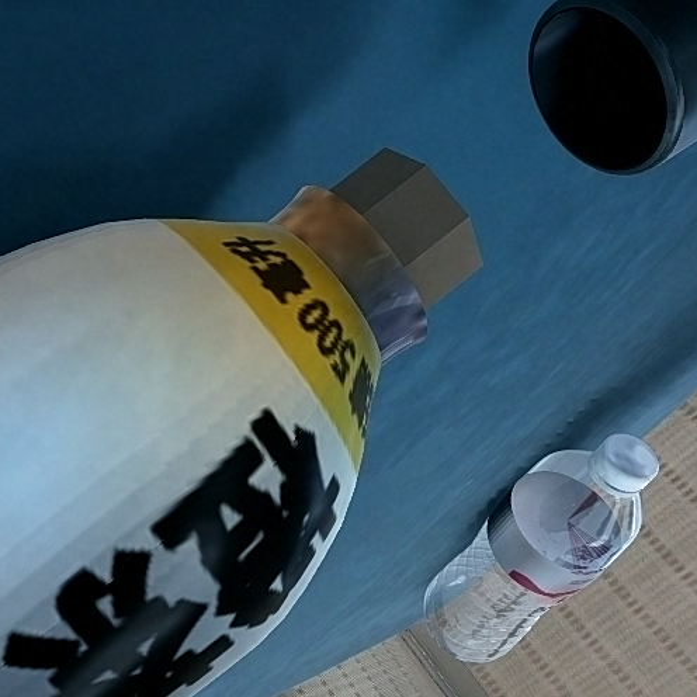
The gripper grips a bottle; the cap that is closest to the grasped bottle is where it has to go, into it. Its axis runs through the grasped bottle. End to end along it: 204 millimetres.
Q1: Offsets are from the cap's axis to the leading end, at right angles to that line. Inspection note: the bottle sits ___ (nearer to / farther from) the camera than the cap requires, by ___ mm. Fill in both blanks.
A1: Farther from, 3.2 mm

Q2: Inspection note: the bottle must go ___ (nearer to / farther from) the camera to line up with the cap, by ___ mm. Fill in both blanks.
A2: Nearer to, 3.2 mm

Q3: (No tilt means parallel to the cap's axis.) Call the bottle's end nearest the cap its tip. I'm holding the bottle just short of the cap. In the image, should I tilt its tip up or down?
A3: Down

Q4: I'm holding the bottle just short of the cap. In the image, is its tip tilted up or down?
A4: Up

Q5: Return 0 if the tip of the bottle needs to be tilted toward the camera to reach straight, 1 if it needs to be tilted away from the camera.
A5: 1

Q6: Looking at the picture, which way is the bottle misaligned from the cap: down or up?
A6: Down

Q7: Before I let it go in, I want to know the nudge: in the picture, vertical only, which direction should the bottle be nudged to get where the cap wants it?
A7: Up

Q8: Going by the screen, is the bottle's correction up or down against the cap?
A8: The correction is up on the screen.
